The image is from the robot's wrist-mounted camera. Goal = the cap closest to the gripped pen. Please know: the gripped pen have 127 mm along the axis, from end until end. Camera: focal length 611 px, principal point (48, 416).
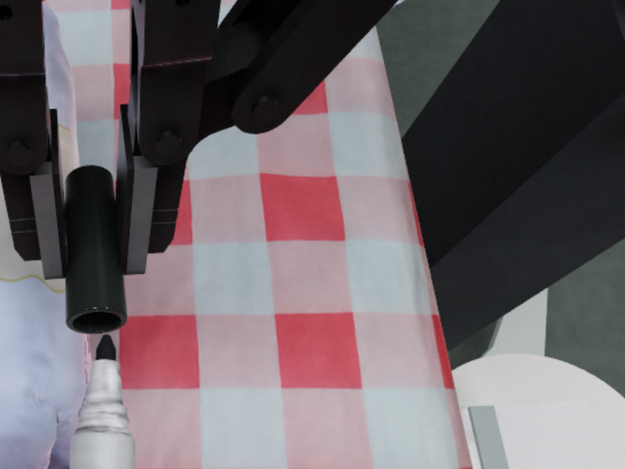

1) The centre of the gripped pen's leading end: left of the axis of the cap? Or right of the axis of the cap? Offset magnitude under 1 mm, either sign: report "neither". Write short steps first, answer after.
Leading end at (106, 335), cap at (96, 322)
Gap along the axis ≈ 5.5 mm
Pushed straight in, it lands at (105, 315)
Its miss has a component of 9.0 px right
Scale that way ≈ 3.87 px/mm
Offset = 9.0 / 3.87 = 2.3 mm
Answer: right

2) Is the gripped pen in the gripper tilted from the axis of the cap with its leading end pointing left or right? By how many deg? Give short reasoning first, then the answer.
Leading end at (106, 335)
30 mm back along its center line: (102, 451)
If it were straight, that would be at (113, 450)
The difference has a component of 11.0 px left
At about 4.15 px/mm, that's 11.0 / 4.15 = 2.7 mm
Its tail end leans asin(2.7 / 30) = 5° that way, so its leading end points right
Answer: right, 5 degrees

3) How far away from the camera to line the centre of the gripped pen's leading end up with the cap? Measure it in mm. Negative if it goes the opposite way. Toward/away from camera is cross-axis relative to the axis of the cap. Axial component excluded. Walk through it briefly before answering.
Leading end at (106, 335), cap at (96, 322)
Gap along the axis ≈ 5.5 mm
Pushed straight in, it lands at (105, 315)
Its miss has a component of 6.6 px toward the camera
Scale that way ≈ 1.58 px/mm
Offset = 6.6 / 1.58 = 4.2 mm
Answer: 4.2
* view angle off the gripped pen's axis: 70 degrees
